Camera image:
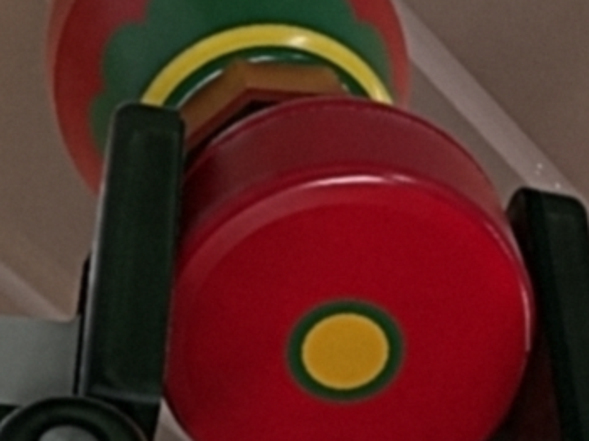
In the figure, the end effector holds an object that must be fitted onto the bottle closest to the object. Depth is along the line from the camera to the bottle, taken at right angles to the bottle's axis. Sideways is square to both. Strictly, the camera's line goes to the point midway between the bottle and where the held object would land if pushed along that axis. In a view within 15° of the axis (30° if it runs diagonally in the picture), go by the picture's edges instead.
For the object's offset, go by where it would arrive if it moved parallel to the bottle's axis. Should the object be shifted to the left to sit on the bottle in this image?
Yes
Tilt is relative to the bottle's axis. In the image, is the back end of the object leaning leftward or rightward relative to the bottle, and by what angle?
Leftward, 7°
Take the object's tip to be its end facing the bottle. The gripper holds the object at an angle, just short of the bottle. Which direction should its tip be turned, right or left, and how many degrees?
Left, 7 degrees
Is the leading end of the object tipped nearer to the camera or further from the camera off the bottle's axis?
Nearer
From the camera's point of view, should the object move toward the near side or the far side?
Toward the far side.
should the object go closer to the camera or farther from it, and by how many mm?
farther from the camera, 1 mm
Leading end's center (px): [331, 259]
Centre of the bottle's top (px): [284, 209]
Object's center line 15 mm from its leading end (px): [342, 330]
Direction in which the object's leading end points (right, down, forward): [-0.05, -0.46, 0.88]
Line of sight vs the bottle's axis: 21°
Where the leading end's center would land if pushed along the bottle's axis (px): [299, 190]
